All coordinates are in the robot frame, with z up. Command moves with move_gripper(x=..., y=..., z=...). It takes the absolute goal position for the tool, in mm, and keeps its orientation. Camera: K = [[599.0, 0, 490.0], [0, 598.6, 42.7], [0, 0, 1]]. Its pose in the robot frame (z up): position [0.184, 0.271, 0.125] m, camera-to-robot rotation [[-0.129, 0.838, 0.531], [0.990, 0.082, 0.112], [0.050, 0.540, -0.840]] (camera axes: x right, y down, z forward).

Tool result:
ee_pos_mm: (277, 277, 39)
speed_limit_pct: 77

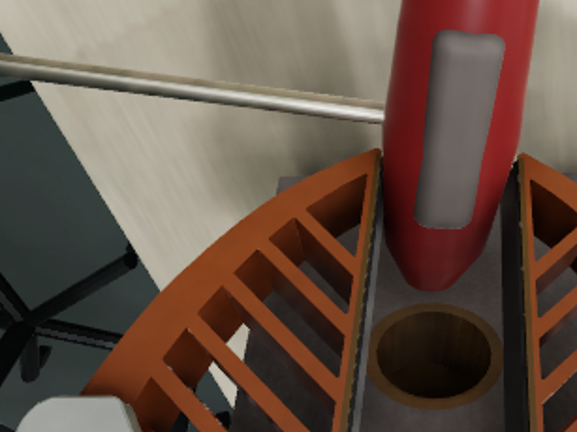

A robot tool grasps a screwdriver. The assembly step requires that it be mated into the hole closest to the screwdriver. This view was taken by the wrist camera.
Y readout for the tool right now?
277
